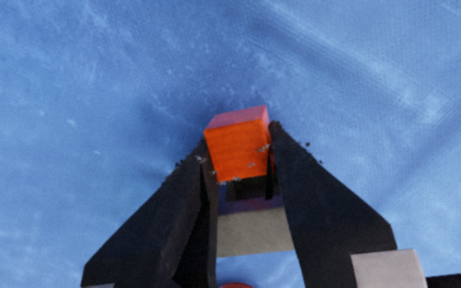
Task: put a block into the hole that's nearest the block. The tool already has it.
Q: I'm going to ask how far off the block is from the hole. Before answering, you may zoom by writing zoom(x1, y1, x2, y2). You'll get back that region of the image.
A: zoom(160, 70, 330, 240)
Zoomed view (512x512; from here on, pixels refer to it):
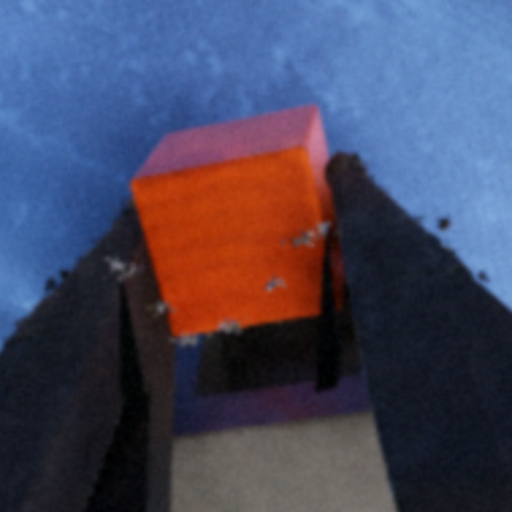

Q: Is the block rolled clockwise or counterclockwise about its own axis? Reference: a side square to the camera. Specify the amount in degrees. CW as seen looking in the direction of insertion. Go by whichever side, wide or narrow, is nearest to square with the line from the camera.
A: clockwise, 12 degrees

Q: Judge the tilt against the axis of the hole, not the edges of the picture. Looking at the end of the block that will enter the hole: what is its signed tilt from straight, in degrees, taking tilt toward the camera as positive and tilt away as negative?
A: 13°

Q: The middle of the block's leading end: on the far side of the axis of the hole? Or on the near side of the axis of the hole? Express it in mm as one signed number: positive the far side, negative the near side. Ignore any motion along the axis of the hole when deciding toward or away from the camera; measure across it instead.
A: -7.0

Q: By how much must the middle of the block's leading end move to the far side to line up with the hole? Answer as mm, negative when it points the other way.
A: 7.0

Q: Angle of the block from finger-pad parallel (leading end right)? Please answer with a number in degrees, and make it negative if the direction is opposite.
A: 0

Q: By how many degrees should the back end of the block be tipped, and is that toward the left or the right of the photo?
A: 2°, toward the left.

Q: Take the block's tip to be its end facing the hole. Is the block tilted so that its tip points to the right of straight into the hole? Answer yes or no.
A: no

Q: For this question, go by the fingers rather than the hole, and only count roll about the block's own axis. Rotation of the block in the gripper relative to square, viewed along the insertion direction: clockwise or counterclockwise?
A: Clockwise

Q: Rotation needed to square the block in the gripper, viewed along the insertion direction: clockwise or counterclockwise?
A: Counterclockwise
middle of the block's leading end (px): (265, 291)
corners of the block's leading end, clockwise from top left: (200, 273), (349, 247), (343, 312), (171, 339)
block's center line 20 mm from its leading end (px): (235, 169)
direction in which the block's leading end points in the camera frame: [0.24, 0.92, 0.30]
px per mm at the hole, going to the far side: 3.7
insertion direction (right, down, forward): [0.26, 0.82, 0.51]
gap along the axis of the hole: 13.7 mm
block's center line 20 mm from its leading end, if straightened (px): (233, 182)
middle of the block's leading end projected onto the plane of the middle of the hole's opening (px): (285, 358)
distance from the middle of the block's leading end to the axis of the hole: 7.0 mm
